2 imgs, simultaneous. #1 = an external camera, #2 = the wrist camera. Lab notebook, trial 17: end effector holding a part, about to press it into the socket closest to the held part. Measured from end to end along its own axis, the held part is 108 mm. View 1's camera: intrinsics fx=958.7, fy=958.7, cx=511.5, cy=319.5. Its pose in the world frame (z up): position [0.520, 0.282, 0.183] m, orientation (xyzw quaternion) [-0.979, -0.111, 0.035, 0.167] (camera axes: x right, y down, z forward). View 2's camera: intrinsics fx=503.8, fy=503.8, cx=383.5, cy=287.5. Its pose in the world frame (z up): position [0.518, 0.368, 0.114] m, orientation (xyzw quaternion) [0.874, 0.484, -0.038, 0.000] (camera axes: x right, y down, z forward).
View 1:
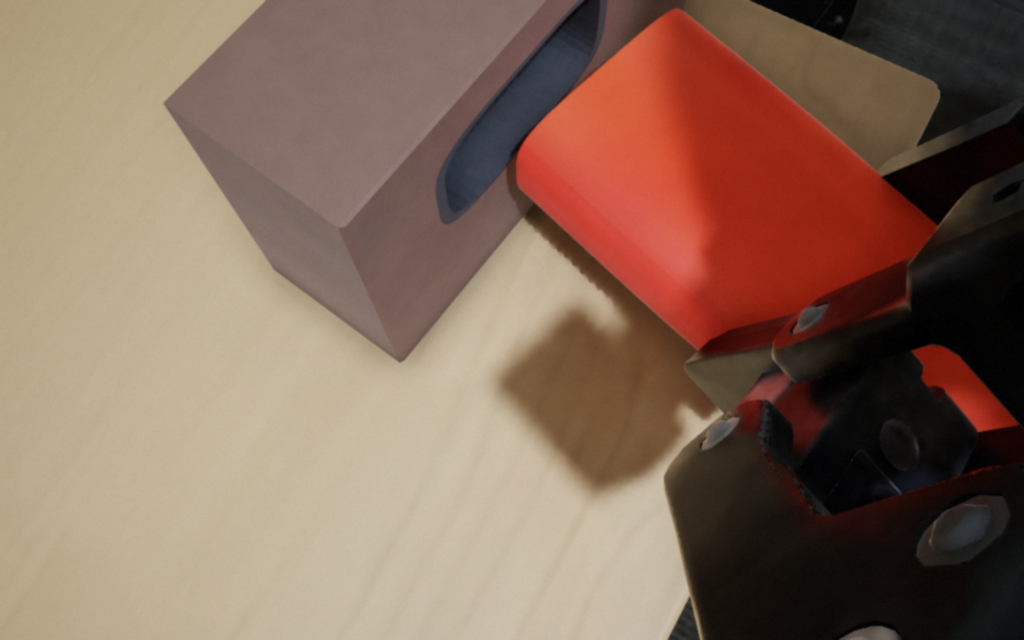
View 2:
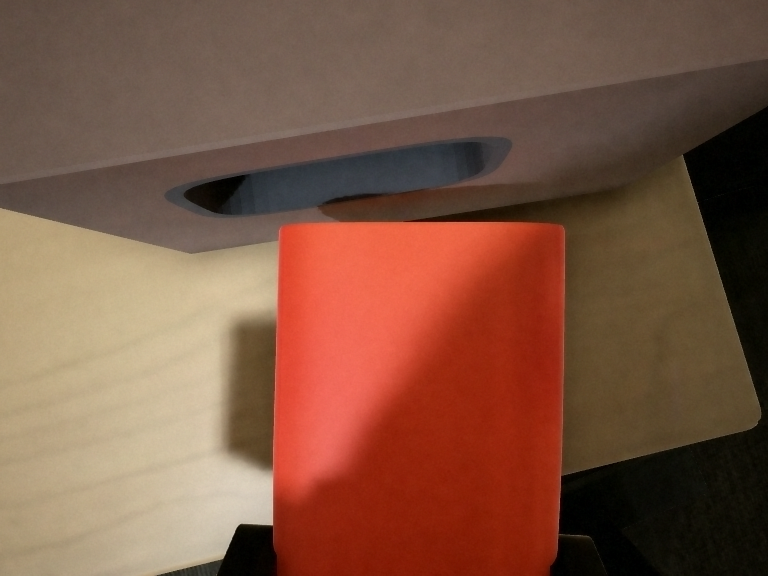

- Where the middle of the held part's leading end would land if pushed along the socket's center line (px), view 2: (411, 178)
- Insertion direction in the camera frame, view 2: [-0.14, -0.99, 0.05]
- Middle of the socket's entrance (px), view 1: (525, 105)
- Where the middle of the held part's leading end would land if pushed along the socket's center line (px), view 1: (560, 74)
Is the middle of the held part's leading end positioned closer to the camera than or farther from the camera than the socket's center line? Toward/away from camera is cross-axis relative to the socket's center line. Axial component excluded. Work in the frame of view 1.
Farther
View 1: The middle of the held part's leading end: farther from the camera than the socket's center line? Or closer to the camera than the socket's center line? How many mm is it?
7.6 mm farther
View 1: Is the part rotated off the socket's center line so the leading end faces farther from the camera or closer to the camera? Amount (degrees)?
4° farther
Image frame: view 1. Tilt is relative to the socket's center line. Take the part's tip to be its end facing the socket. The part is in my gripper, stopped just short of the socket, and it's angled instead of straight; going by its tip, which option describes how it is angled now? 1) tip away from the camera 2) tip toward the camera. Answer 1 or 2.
1
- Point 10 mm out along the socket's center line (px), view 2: (351, 250)
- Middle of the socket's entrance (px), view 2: (342, 183)
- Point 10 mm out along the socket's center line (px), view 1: (572, 135)
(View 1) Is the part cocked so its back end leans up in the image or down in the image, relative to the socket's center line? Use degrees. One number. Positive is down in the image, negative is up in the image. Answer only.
+8
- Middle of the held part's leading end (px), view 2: (418, 230)
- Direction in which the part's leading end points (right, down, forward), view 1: [-0.69, -0.67, 0.26]
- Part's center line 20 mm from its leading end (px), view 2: (416, 363)
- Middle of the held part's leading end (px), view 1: (597, 98)
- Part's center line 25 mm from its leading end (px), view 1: (703, 189)
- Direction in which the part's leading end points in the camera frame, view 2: [0.02, -1.00, 0.03]
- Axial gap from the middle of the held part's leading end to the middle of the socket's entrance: 8.0 mm
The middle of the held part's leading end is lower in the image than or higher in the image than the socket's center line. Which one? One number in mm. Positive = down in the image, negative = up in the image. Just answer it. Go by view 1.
-7.5
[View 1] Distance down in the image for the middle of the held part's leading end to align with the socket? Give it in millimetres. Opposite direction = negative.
+7.5
